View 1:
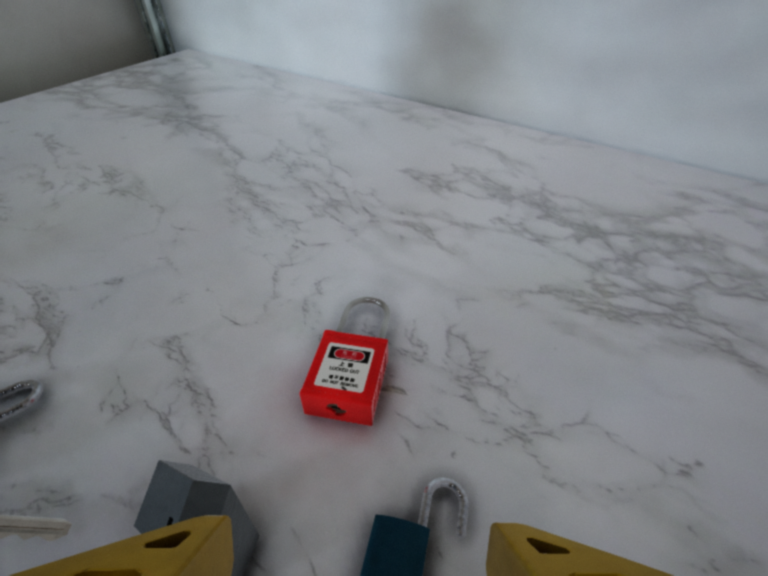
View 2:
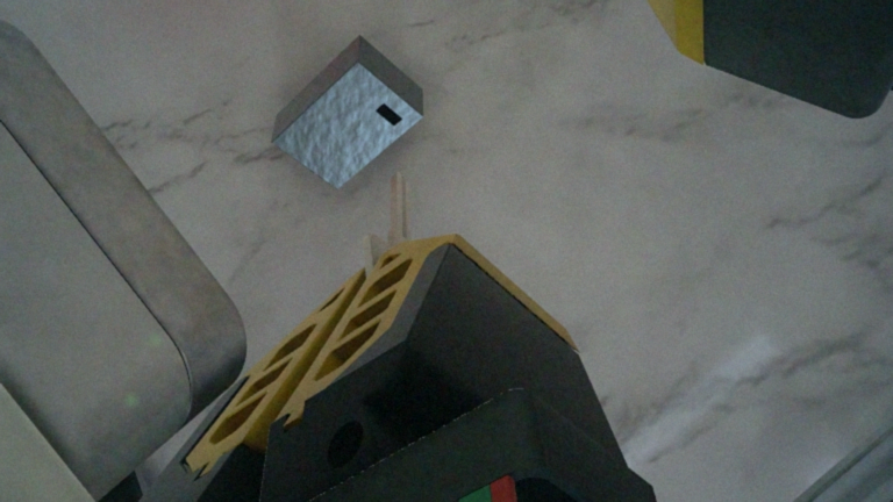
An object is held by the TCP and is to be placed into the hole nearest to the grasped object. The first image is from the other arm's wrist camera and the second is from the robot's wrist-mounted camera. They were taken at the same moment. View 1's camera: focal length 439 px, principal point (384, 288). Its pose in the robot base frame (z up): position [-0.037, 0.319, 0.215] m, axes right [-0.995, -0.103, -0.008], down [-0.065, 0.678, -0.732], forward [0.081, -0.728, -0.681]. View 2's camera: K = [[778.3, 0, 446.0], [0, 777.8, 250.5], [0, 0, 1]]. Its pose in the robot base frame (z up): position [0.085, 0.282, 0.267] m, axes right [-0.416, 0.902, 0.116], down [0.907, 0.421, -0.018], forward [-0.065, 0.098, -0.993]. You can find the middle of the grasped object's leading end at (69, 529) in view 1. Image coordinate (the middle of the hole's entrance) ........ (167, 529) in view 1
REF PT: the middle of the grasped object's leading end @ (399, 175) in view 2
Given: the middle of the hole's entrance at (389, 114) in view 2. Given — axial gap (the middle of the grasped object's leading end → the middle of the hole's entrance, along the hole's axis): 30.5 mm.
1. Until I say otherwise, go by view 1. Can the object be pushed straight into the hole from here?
No. Turn the object 9 degrees anticlockwise, as seen from its tail end. Move the object 1.3 mm toward the top of the picture and 3.7 mm further from the camera. Then push it straight in.
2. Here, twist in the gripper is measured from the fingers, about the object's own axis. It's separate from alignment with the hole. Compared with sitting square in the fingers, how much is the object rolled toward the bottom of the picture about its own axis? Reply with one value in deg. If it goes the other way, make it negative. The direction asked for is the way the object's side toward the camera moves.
5
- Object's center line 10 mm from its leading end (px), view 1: (28, 527)
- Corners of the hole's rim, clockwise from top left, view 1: (169, 516), (173, 519), (165, 542), (161, 539)
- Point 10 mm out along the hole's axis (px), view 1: (137, 527)
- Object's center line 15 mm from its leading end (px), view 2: (400, 214)
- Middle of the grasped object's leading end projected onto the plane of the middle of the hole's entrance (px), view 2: (399, 107)
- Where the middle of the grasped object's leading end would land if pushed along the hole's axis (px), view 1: (171, 534)
